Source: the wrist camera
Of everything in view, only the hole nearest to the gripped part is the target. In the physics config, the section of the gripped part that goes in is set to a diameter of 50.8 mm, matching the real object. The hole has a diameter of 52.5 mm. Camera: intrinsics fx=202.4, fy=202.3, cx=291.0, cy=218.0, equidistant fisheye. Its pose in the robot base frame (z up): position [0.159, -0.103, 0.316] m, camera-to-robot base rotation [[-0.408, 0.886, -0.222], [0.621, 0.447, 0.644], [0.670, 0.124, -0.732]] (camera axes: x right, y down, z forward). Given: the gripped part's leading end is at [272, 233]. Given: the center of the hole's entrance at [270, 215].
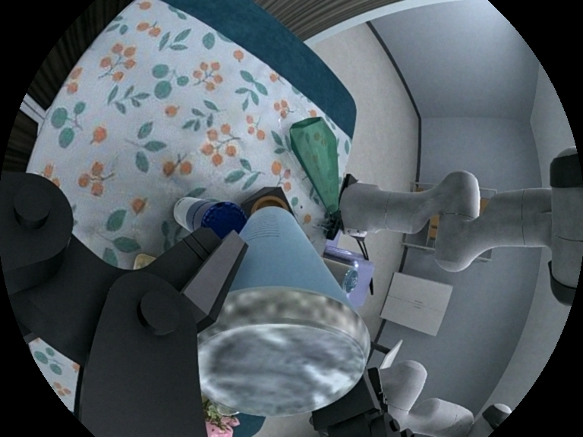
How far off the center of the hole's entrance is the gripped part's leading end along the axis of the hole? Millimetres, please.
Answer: Unclear from nearly end-on: roughly 144 to 178 mm. A look from the side would settle it.
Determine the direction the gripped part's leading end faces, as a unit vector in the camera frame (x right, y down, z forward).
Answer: [-0.10, -0.19, 0.98]
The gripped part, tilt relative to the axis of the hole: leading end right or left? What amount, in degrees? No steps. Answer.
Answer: 1° right
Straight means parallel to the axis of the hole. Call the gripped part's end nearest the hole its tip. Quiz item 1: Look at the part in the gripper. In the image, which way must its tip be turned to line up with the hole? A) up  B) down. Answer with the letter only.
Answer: B
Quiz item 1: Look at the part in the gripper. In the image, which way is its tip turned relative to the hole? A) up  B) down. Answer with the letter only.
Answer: A
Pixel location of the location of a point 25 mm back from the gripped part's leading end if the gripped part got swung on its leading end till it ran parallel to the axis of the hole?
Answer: [272, 239]
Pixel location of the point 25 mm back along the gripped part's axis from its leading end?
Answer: [272, 241]
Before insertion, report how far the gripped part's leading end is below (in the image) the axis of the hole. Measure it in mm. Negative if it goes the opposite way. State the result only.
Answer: 1
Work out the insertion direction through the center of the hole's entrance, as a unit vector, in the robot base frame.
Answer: [-0.28, 0.51, -0.81]
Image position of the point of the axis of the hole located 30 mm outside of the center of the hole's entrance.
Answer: [270, 217]
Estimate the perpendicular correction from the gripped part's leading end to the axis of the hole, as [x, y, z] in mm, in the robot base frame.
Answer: [-0.4, -0.6, -0.2]
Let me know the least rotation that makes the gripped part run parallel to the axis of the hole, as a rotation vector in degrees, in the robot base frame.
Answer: [1, -3, -2]
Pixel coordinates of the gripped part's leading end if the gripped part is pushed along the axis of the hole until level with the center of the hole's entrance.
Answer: [270, 215]
